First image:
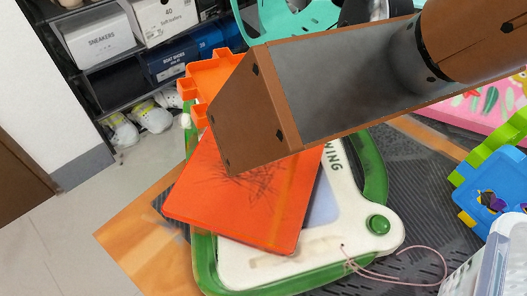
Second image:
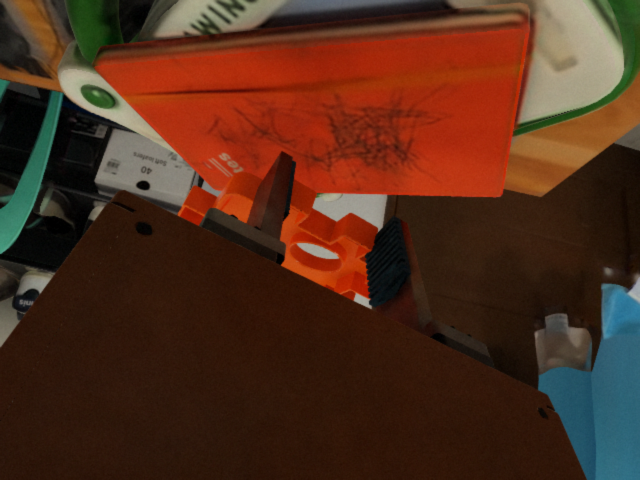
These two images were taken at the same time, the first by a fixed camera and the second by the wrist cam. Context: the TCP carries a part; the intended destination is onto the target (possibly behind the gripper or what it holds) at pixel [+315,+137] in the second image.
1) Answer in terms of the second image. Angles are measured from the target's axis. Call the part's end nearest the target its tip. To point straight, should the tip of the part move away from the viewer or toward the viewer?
toward
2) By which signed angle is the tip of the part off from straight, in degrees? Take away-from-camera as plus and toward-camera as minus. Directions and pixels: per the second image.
+6°
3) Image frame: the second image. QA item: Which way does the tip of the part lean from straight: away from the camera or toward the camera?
The tip leans 6° away from the camera.
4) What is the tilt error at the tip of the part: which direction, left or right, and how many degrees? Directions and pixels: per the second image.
Right, 8°
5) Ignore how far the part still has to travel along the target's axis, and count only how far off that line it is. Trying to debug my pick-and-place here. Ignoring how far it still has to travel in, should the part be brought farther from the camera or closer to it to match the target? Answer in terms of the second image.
Closer
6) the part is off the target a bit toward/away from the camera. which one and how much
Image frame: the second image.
away, 28.8 mm
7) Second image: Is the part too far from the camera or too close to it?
Too far from the camera, by 28.8 mm.
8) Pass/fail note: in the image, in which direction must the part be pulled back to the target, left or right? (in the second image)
Right
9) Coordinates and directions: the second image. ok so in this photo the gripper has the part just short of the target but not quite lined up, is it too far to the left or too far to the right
too far to the left
